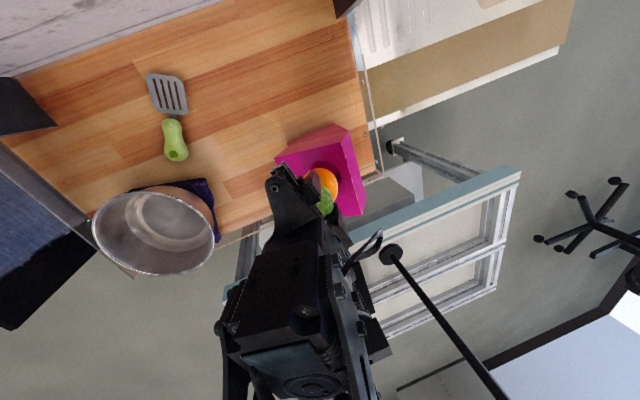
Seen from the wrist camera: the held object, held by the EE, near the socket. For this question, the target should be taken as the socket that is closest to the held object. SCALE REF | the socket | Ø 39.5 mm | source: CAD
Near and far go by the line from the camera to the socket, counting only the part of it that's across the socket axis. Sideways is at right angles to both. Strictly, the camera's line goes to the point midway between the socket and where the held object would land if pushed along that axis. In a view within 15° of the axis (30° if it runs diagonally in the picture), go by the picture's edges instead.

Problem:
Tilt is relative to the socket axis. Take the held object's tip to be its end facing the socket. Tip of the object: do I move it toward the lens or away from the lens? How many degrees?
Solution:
Toward the lens, 12°
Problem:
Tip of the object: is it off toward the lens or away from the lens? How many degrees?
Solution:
Away from the lens, 12°
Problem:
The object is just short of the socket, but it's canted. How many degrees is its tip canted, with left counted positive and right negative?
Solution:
+11°
